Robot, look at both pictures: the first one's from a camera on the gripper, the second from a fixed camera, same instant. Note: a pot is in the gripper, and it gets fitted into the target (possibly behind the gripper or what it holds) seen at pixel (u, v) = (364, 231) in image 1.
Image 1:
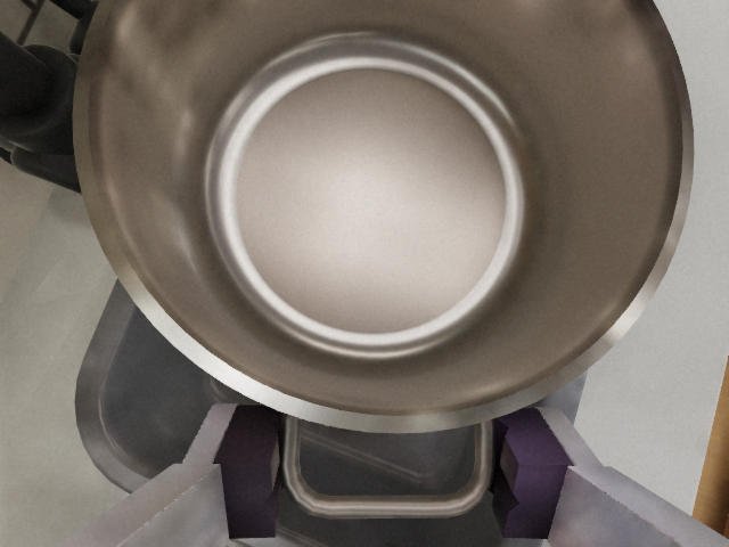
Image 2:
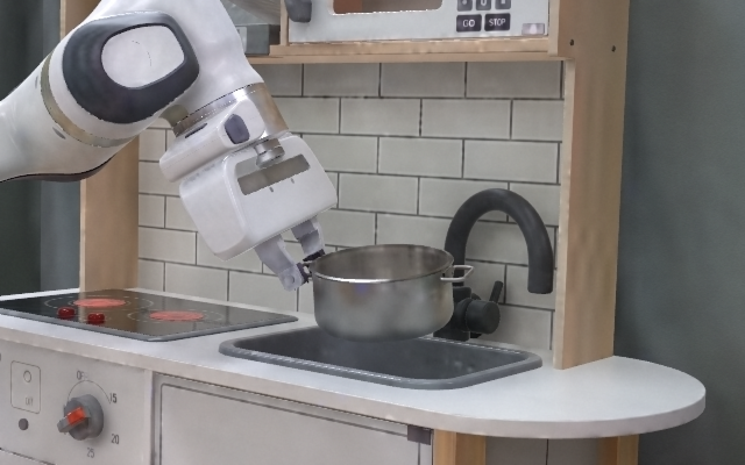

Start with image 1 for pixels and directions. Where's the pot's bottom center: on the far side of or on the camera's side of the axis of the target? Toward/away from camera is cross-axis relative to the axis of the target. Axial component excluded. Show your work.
Image 1: bottom at (373, 197), target at (364, 231)
Image 2: bottom at (384, 324), target at (379, 350)
Let g be the gap along the axis, d the offset away from image 1's camera, and s the offset to the right in image 1
s ≈ 6.4 mm
In image 1 it looks 9.7 mm out along the axis: 0.28 g + 0.96 d - 0.07 s = 9.7
In image 2 it looks 21.4 mm out along the axis: 0.98 g - 0.01 d - 0.18 s = 21.4
Solving: g = 23.1 mm, d = 3.8 mm
So: Far side
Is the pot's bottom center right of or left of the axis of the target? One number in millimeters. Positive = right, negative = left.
6.4
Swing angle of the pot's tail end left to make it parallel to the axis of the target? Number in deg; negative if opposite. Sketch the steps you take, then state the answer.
Bottom at (373, 197)
50 mm back along its center line: (397, 122)
If it were straight, that would be at (356, 113)
The difference has a component of 37.6 px right
At about 4.86 px/mm, that's 37.6 / 4.86 = 7.7 mm
Its tail end leans asin(7.7 / 50) = 9° that way, so its bottom points left
So: 9
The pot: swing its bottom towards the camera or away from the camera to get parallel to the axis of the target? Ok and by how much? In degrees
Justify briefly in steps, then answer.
Bottom at (373, 197)
50 mm back along its center line: (397, 122)
If it were straight, that would be at (356, 113)
The difference has a component of 18.8 px towards the camera
At about 4.44 px/mm, that's 18.8 / 4.44 = 4.2 mm
Its tail end leans asin(4.2 / 50) = 5° that way, so its bottom points away from the camera
So: 5 degrees towards
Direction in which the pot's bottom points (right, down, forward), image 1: [-0.08, 0.11, 0.99]
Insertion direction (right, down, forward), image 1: [0.10, 0.16, 0.98]
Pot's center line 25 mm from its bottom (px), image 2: (383, 296)
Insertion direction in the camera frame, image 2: [-0.03, 1.00, 0.08]
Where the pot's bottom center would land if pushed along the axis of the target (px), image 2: (384, 351)
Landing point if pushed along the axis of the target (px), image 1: (377, 217)
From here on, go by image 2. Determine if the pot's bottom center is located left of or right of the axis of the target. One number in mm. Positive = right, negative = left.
3.8
